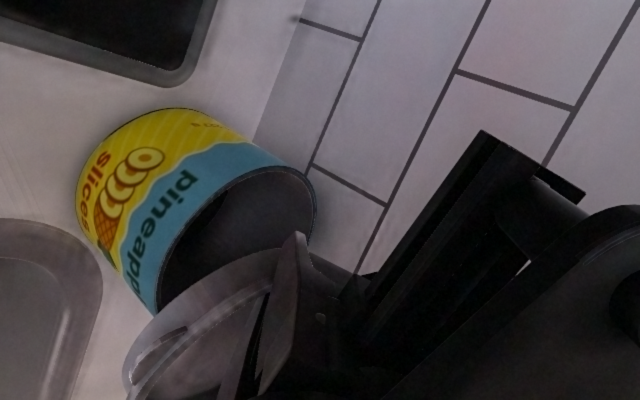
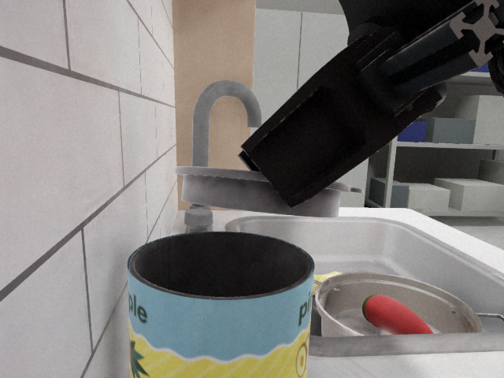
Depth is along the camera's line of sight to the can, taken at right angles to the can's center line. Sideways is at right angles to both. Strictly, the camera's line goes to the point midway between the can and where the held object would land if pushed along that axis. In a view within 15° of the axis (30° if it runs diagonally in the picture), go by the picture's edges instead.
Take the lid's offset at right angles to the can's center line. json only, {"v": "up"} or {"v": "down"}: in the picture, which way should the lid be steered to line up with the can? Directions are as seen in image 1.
{"v": "up"}
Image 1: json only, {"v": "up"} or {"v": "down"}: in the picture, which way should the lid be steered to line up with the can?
{"v": "up"}
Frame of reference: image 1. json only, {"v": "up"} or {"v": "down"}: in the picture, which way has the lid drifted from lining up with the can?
{"v": "down"}
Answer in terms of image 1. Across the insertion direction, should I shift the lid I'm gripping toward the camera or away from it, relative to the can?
I should shift it away from the camera.
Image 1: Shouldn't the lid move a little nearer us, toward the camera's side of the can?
No
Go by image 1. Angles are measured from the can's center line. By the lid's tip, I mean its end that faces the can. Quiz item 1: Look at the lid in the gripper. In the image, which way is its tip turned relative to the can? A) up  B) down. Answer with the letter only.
A
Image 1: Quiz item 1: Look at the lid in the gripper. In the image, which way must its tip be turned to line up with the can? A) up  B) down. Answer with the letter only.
B
